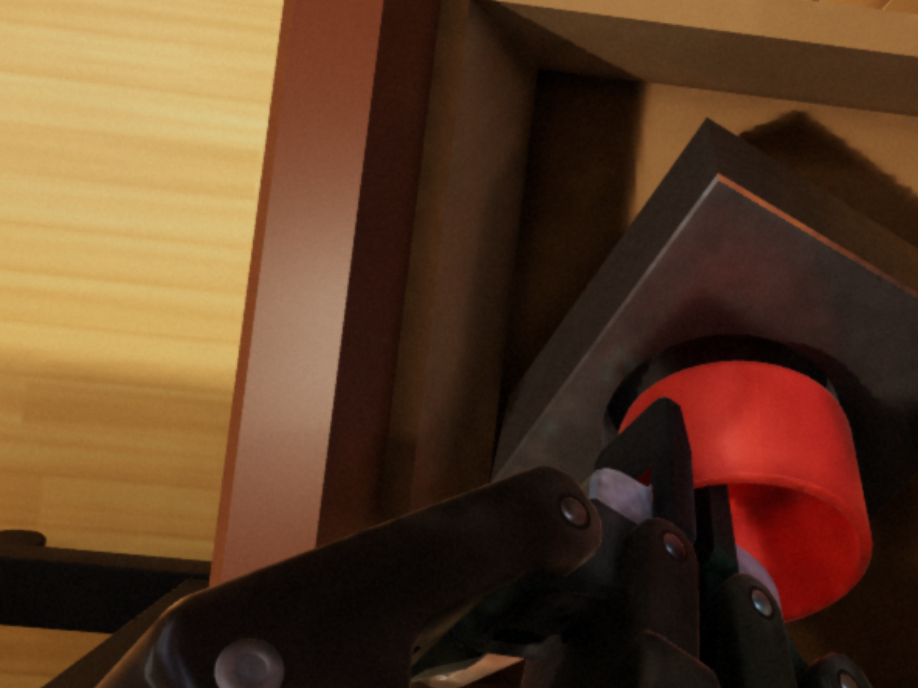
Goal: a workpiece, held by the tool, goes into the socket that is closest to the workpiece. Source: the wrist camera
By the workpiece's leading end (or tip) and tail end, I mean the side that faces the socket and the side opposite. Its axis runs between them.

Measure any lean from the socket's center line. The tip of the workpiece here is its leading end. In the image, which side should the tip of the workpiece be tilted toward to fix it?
Left
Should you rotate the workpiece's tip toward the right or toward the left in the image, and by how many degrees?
Toward the left, 5°
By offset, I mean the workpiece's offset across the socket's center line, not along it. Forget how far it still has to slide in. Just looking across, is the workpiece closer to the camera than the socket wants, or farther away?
closer
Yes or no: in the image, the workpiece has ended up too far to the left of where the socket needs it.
No
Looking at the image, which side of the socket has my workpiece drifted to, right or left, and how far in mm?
Right, 3 mm
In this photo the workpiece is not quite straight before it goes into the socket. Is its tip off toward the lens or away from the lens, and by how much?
Toward the lens, 8°
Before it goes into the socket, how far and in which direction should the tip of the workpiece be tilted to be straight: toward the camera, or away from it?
8° away from the camera
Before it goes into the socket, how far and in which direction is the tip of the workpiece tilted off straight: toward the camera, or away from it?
8° toward the camera
